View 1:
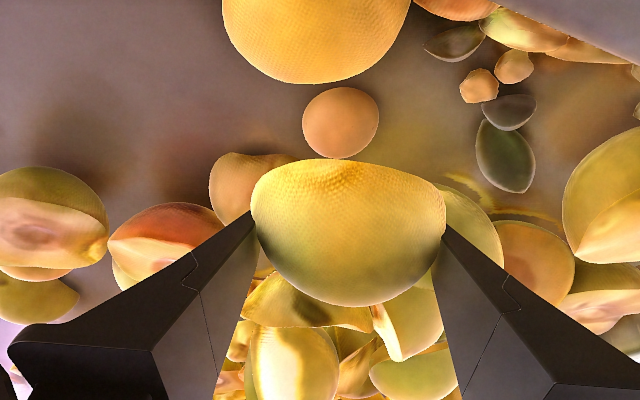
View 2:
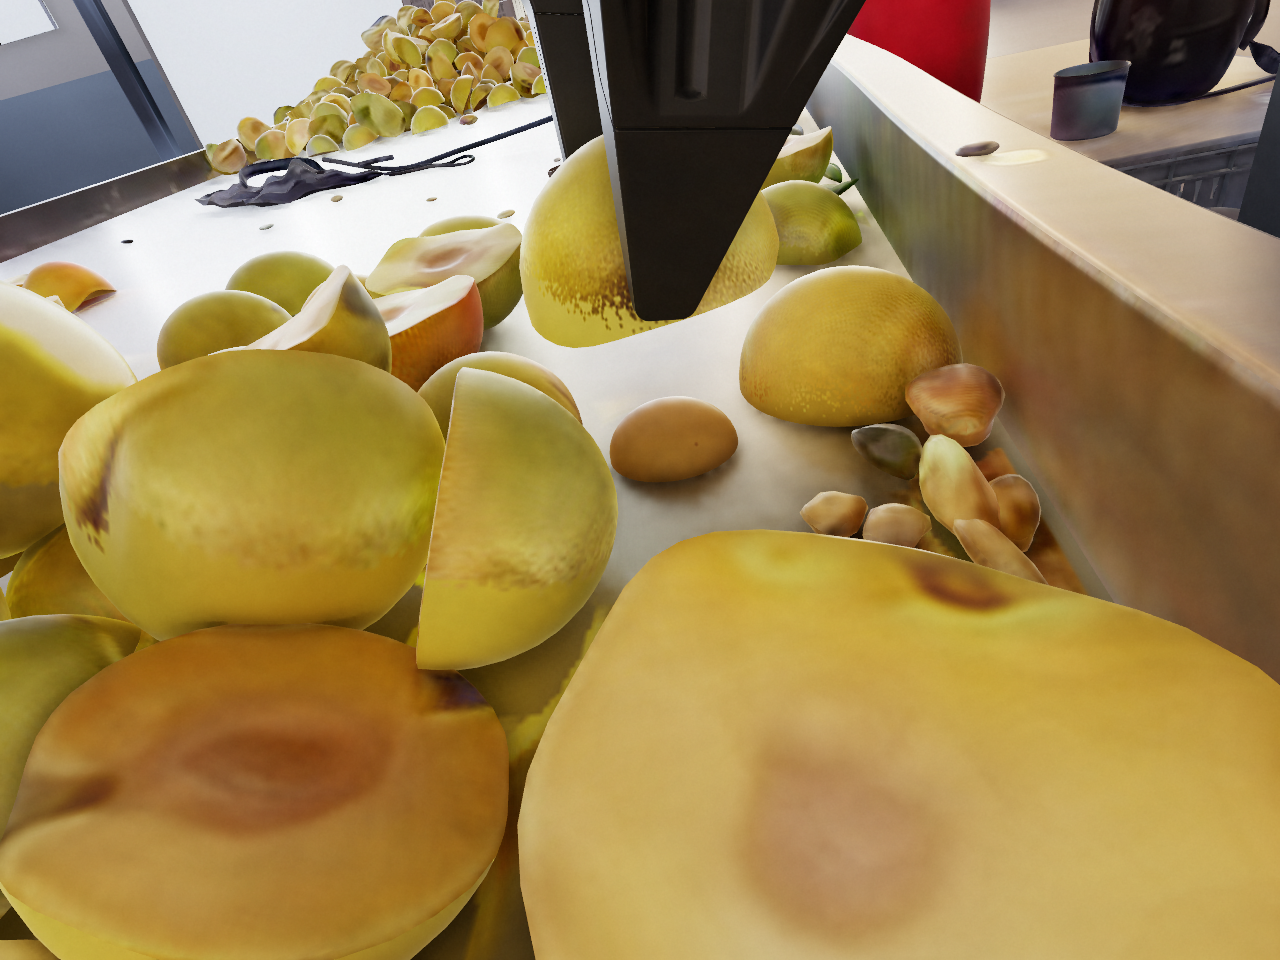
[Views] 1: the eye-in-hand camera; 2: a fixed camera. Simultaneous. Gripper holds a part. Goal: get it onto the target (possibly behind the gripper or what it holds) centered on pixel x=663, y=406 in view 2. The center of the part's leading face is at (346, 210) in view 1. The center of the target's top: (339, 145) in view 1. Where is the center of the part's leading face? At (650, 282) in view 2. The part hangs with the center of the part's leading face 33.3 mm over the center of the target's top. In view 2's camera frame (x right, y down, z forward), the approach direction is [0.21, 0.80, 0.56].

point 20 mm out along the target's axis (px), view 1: (337, 184)
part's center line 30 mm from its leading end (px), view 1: (342, 295)
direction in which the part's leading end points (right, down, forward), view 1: [0.07, -0.83, 0.55]
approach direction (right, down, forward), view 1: [0.06, -0.79, 0.61]
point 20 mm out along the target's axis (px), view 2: (647, 334)
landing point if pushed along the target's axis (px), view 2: (676, 408)
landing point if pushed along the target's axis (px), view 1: (347, 140)
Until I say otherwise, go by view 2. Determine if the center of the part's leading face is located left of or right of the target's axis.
right
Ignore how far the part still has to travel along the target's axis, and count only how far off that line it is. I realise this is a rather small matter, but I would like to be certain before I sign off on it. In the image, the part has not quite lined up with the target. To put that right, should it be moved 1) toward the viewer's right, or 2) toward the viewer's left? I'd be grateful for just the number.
2
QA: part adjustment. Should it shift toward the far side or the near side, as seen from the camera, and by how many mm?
Far side, 3 mm
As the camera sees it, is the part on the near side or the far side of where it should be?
the near side
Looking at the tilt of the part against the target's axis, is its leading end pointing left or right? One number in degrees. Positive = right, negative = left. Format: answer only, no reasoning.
4
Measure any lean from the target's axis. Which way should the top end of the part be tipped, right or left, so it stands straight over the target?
It should be tipped right.
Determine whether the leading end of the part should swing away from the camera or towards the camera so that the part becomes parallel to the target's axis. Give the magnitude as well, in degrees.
0 degrees
